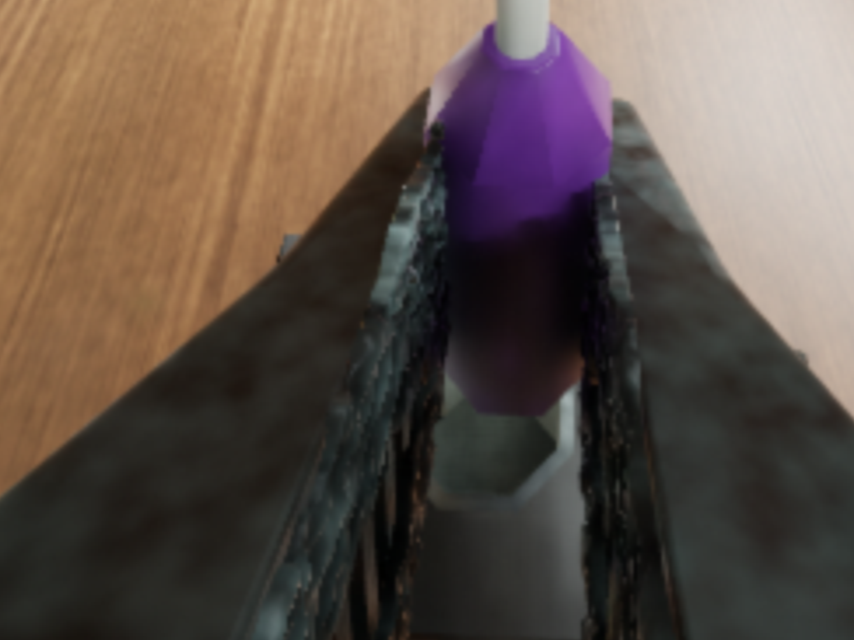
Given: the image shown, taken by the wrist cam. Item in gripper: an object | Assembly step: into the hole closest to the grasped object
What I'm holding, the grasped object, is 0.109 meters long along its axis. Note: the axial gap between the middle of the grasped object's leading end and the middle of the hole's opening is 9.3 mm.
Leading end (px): [515, 348]
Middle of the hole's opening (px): [485, 407]
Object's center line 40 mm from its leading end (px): [520, 91]
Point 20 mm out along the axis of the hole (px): [484, 312]
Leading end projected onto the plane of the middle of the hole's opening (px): [514, 389]
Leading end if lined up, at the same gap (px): [485, 366]

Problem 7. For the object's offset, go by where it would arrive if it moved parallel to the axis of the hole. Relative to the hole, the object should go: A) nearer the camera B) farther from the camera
A

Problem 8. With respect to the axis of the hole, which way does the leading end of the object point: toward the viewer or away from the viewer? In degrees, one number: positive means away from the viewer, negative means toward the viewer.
-1
